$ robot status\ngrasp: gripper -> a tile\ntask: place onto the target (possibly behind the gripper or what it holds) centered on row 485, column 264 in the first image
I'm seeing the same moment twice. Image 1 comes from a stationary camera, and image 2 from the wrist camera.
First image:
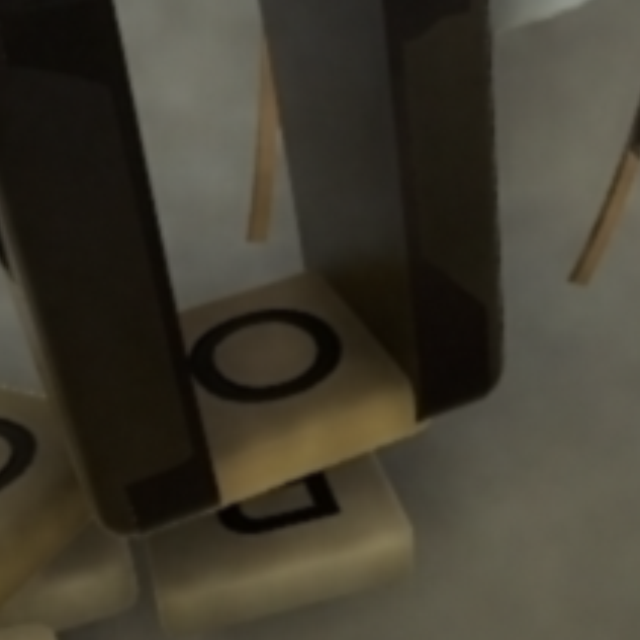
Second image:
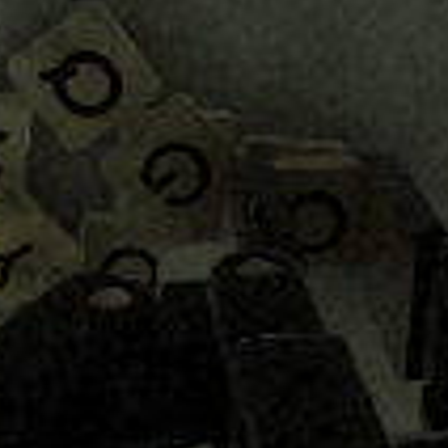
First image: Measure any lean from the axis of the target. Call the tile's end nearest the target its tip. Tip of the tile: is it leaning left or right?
Right.
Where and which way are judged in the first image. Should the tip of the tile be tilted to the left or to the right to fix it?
The tip should be tilted to the left.
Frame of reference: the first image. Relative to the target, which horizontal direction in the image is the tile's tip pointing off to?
Right
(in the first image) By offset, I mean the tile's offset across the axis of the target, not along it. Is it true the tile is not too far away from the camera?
No
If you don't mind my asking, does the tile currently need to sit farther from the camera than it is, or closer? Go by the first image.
closer
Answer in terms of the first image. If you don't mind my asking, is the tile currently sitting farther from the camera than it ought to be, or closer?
farther
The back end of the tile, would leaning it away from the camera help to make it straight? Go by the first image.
Yes
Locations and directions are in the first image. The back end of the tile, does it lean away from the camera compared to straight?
No
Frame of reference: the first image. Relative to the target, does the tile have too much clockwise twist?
No.
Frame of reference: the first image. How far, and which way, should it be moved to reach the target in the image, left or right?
1 mm left
